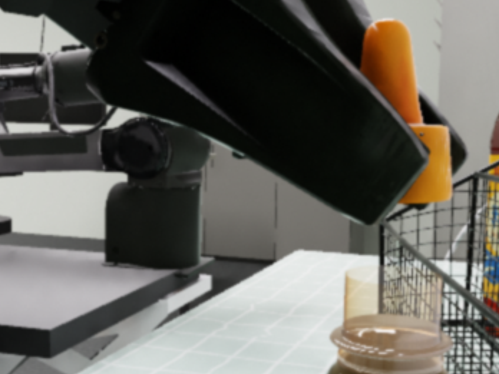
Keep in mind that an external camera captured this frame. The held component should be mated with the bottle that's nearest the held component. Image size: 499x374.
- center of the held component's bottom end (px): [388, 198]
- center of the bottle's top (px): [391, 326]
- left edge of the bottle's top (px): [341, 323]
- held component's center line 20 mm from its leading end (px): [388, 118]
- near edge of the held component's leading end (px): [387, 204]
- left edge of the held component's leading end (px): [326, 198]
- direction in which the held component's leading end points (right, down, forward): [0.01, 1.00, 0.06]
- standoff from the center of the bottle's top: 34.2 mm
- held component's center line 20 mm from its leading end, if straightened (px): [391, 118]

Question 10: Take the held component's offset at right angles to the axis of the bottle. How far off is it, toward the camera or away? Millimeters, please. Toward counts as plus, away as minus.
+5.0 mm

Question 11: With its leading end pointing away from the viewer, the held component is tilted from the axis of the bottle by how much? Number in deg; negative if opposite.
-1

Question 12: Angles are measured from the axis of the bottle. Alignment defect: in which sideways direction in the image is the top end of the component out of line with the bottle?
Left
